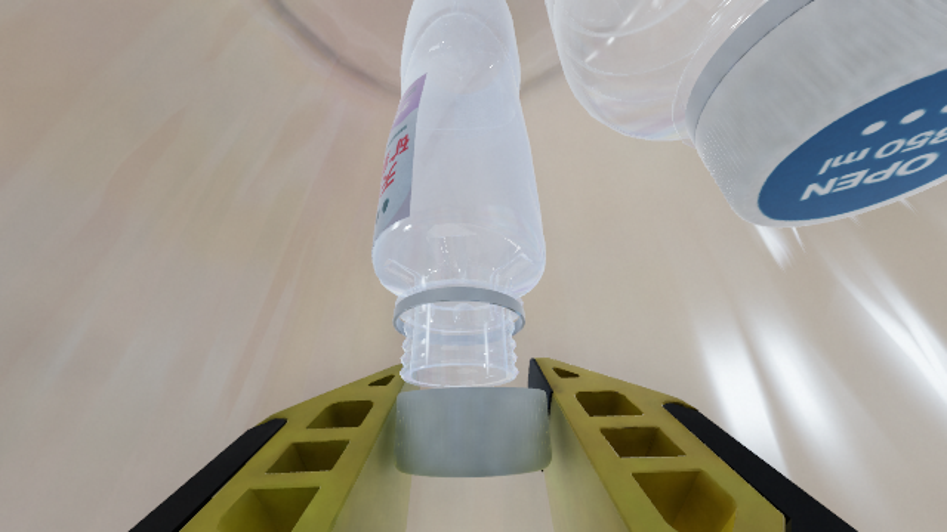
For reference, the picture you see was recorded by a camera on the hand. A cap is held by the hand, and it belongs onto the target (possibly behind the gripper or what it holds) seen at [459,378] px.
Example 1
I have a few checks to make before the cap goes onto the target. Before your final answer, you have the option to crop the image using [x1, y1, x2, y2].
[340, 290, 570, 520]
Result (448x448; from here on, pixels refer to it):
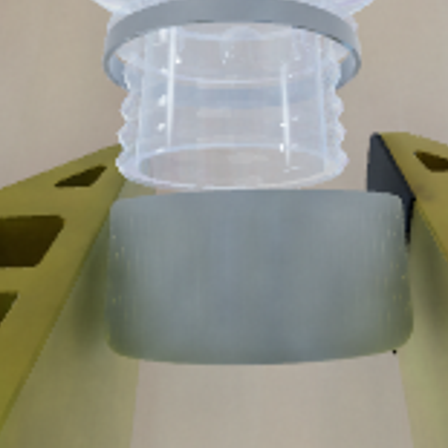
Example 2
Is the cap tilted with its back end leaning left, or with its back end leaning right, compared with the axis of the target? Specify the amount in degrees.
0°
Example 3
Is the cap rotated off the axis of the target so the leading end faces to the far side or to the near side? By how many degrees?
Near side, 4°
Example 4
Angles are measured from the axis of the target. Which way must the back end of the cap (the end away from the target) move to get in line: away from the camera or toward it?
Toward it
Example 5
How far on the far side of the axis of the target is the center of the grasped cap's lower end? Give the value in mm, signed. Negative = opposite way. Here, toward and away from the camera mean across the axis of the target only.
1
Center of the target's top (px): (232, 173)
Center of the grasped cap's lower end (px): (256, 203)
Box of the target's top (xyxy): [114, 145, 347, 193]
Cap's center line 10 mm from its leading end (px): (258, 296)
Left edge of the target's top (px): (115, 174)
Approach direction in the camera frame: [-0.02, -0.86, 0.51]
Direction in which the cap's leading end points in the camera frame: [-0.02, -0.89, 0.45]
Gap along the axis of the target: 4 mm
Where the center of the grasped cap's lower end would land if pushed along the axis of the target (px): (256, 173)
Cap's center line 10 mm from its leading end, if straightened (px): (258, 296)
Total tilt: 4°
